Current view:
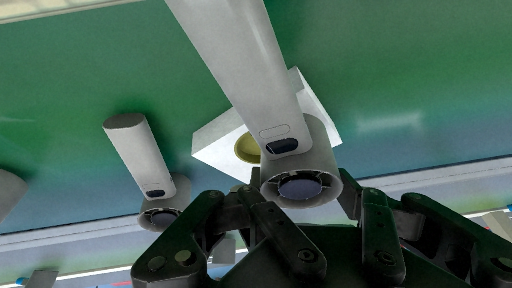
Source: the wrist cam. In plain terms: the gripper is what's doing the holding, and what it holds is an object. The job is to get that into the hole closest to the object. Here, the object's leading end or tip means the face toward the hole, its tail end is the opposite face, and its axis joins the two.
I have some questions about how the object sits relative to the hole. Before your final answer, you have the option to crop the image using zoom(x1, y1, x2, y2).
zoom(170, 30, 370, 230)
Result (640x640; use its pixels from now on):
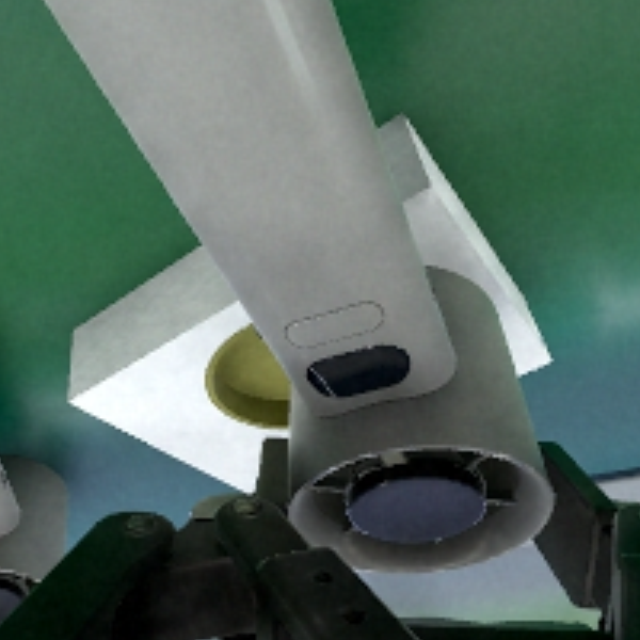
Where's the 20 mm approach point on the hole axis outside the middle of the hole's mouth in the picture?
x=316, y=431
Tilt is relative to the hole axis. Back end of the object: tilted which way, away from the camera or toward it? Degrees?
Toward the camera, 5°
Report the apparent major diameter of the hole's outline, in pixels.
189
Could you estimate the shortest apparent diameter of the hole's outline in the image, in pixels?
110
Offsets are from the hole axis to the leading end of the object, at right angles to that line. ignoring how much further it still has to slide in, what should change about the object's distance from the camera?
make it farther
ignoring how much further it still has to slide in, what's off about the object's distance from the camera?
it's too close
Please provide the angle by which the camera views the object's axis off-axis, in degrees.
48
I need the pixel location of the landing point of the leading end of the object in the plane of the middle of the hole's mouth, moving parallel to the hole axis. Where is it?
x=387, y=314
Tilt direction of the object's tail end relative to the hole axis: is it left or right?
left
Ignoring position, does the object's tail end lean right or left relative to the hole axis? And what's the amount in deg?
7° left
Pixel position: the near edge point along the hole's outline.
x=287, y=316
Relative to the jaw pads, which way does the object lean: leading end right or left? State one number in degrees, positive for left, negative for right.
1
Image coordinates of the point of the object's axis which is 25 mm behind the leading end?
x=403, y=413
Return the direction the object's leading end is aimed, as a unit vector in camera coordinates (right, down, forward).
[0.02, -0.76, 0.65]
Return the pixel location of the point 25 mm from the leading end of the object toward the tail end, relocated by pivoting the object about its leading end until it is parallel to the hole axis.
x=416, y=416
